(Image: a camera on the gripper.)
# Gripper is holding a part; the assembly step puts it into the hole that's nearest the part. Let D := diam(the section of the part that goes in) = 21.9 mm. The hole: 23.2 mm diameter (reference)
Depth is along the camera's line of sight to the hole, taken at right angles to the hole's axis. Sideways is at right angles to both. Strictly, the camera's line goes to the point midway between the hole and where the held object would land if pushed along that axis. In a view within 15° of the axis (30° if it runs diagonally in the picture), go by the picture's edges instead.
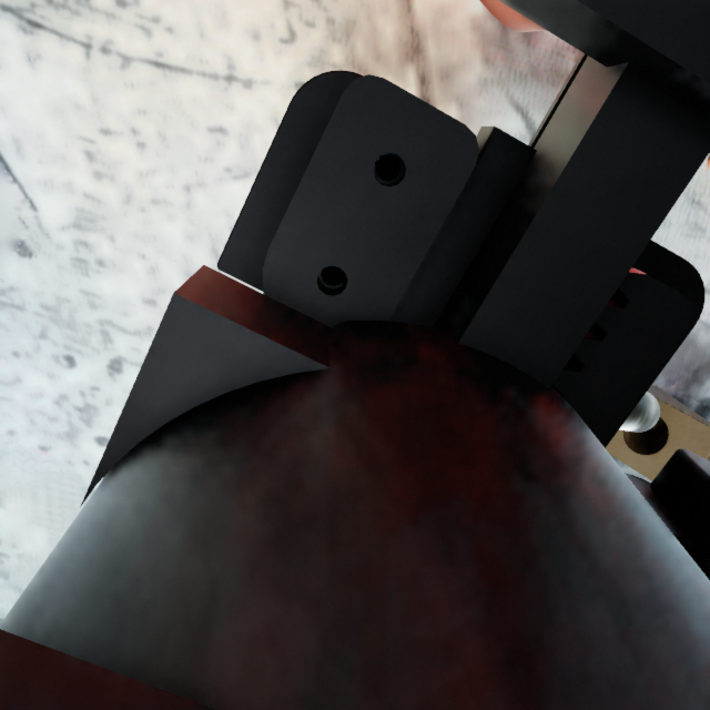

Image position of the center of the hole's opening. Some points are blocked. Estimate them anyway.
[645, 433]
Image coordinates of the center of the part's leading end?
[637, 410]
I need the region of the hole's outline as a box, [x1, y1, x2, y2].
[623, 412, 668, 455]
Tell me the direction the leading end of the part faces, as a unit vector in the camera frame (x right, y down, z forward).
[0.64, 0.14, 0.76]
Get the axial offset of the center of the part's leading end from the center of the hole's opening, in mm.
21.9 mm
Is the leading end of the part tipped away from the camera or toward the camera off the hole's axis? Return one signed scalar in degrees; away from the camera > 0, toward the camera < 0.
+5.5
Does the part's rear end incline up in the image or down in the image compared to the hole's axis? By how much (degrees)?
down, 4.0°
